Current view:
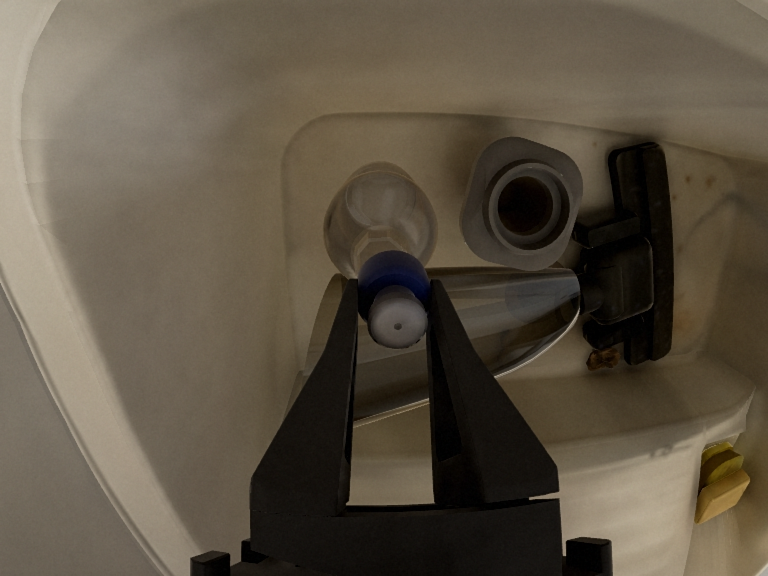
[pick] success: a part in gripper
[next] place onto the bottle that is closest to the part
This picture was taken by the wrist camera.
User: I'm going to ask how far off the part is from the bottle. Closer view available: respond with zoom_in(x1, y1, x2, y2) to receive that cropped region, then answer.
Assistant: zoom_in(260, 180, 430, 350)
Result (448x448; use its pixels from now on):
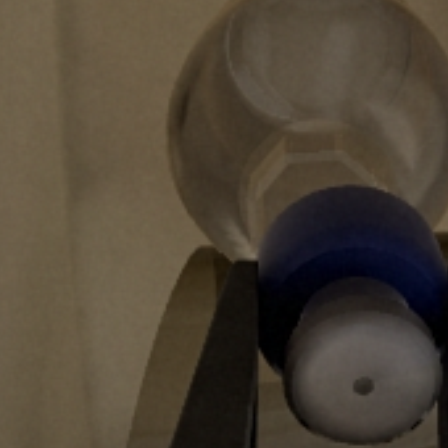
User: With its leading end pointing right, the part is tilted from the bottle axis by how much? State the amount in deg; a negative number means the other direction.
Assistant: -1
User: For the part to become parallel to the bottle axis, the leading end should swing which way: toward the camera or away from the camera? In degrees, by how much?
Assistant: Away, 5°
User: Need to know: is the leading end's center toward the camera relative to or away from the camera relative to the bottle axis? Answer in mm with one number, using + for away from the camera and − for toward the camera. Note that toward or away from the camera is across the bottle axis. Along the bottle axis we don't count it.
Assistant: 7.1
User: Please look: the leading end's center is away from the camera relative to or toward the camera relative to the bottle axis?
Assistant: Away
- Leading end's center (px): [348, 273]
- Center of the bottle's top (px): [318, 219]
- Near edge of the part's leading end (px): [344, 185]
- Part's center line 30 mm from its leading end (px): [363, 386]
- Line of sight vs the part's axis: 26°
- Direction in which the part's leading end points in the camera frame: [-0.04, -0.44, 0.90]
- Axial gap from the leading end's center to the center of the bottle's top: 3.3 mm
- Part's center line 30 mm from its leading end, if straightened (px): [357, 365]
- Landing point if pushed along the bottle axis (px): [348, 265]
